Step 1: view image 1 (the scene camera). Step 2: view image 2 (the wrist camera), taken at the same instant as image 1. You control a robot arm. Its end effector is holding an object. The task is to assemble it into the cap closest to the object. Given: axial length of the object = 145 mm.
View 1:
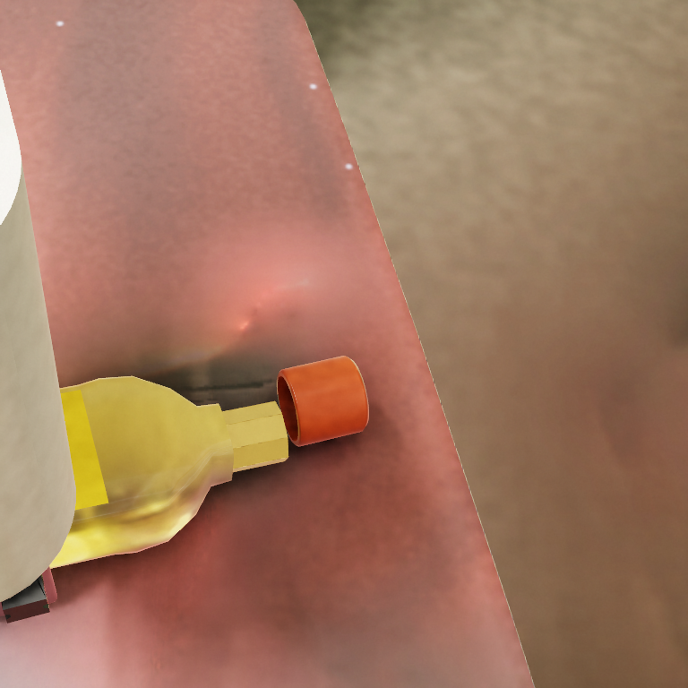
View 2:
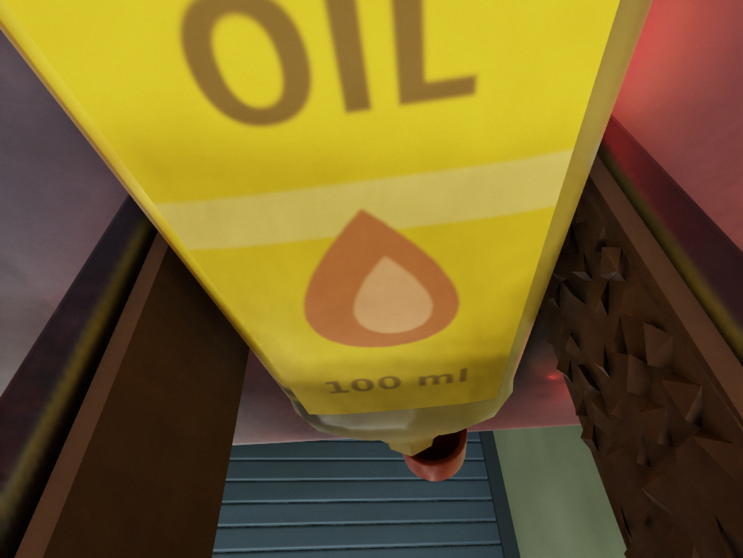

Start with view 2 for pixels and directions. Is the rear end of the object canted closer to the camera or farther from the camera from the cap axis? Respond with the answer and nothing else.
closer

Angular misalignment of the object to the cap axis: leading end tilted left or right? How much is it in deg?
left, 1°

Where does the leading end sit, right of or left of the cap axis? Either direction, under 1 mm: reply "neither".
left
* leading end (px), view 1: (279, 431)
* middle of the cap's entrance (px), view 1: (287, 408)
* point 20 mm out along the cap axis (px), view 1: (212, 426)
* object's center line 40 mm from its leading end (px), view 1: (124, 462)
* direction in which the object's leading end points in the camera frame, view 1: [0.95, -0.18, 0.27]
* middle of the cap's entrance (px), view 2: (431, 428)
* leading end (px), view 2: (409, 426)
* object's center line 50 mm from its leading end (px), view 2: (394, 344)
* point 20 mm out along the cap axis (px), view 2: (428, 402)
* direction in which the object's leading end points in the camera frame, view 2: [0.13, 0.59, 0.80]
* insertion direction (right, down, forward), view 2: [0.15, 0.61, 0.78]
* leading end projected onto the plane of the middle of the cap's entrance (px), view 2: (410, 431)
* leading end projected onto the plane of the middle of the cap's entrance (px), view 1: (295, 427)
